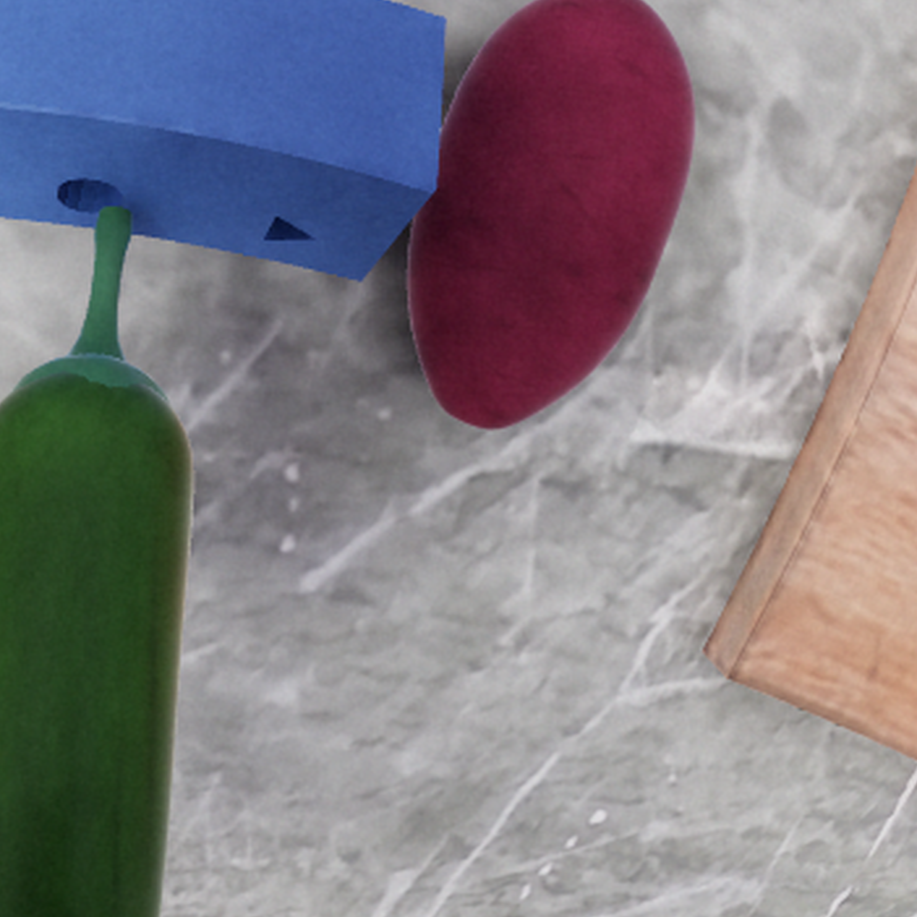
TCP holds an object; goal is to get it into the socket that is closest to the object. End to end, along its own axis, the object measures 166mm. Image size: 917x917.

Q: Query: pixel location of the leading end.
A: (115, 213)
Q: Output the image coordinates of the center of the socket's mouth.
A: (88, 196)
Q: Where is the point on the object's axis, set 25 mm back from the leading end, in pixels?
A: (96, 378)
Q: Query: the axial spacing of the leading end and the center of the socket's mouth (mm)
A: 2.0
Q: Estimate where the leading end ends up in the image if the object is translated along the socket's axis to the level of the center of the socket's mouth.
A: (117, 201)
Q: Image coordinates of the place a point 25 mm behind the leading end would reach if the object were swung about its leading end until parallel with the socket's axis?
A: (85, 377)
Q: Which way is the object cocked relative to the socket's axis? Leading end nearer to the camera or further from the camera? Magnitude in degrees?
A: 0°
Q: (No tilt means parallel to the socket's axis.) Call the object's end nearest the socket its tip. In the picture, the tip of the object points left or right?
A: left
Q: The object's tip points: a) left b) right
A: a
